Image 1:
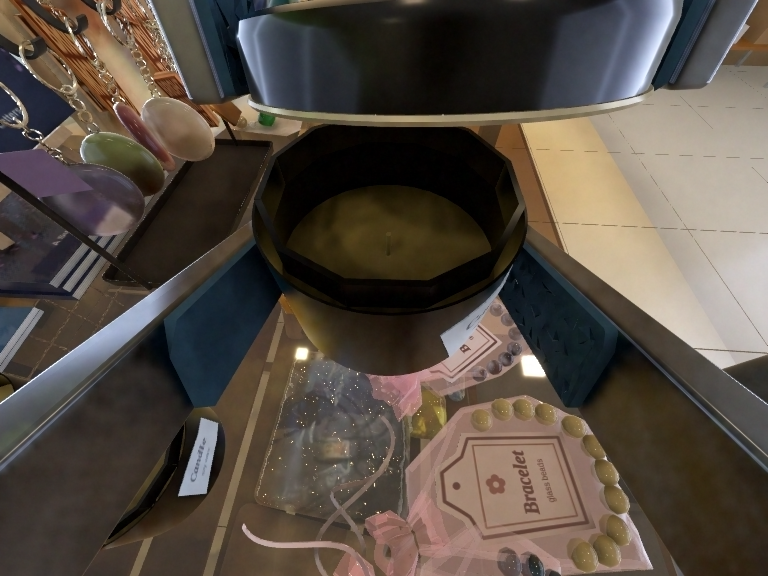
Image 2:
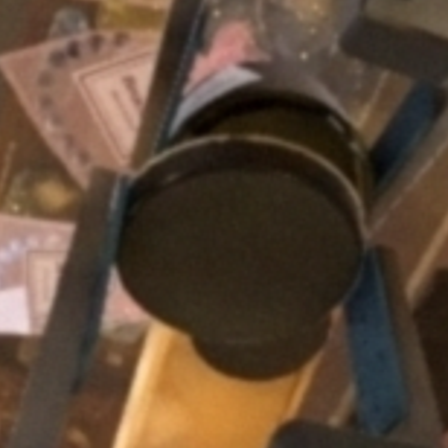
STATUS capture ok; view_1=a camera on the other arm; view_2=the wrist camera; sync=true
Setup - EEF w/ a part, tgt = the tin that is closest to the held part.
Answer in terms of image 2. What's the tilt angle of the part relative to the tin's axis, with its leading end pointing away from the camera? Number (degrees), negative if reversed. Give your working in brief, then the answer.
Leading end at (239,238)
10 mm back along its center line: (239,264)
If it were straight, that would be at (241,255)
The difference has a component of 9.6 px away from the camera
At about 3.42 px/mm, that's 9.6 / 3.42 = 2.8 mm
Its rear end leans asin(2.8 / 10) = 16° that way, so its leading end points towards the camera
Answer: -16

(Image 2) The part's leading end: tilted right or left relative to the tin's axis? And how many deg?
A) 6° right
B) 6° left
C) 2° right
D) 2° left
A

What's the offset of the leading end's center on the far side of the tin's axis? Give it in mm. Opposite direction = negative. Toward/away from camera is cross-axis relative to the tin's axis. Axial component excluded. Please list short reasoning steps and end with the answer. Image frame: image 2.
Image 2: leading end at (239,238), tin at (270,203)
Image 1: leading end at (433,88), tin at (389,179)
Let g be the gap along the axis, d the offset away from image 2's camera, and s the offset to the right in image 2
s ≈ -10.3 mm
In image 2 it looks 7.2 mm out along the axis: 0.4 g + 0.91 d + 0.06 s = 7.2
In image 1 it looks 16.3 mm out along the axis: 0.8 g + 0.52 d - 0.29 s = 16.3
Solving: g = 15.5 mm, d = 1.8 mm
Answer: 1.8
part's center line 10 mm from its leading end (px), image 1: (437,17)
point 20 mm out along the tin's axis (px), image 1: (391,76)
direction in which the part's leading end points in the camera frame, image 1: [0.03, 0.77, 0.64]
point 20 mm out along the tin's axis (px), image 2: (277,233)
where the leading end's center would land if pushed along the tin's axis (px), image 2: (236,214)
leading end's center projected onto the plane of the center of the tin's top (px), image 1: (423,162)

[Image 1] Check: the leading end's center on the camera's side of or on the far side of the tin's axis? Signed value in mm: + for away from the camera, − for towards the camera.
7.0

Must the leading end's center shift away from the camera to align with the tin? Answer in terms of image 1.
no
